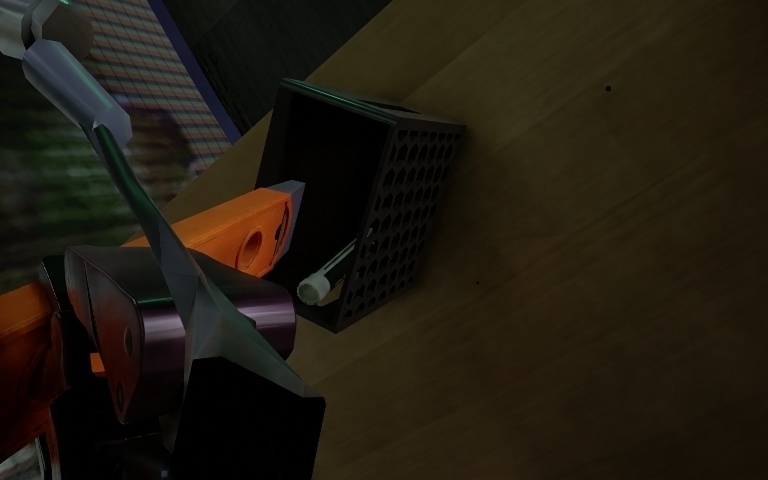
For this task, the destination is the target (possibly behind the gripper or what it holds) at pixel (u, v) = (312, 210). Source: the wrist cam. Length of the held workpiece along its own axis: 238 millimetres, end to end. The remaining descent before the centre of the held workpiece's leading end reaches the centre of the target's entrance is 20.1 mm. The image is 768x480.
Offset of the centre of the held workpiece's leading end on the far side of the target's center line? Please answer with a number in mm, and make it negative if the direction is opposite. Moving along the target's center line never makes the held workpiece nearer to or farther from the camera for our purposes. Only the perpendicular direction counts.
3
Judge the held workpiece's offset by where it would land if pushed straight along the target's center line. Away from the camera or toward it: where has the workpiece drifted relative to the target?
Away from it
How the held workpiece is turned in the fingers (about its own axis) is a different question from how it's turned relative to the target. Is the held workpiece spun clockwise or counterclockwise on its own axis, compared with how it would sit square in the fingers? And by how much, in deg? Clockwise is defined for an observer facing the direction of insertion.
Clockwise, 1°
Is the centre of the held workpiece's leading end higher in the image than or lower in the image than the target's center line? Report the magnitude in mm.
0 mm
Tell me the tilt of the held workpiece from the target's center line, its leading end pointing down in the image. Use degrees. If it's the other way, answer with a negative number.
-9
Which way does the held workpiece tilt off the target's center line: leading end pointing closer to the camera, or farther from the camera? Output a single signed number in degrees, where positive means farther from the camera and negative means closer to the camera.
8
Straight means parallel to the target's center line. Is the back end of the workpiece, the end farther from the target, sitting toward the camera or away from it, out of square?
Toward the camera
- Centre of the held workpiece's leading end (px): [290, 215]
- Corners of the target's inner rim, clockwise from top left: [293, 91], [390, 124], [330, 326], [245, 283]
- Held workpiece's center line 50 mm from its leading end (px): [250, 239]
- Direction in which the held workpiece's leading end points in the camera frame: [0.24, -0.27, 0.93]
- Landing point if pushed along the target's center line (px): [308, 211]
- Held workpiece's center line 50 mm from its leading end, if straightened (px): [233, 226]
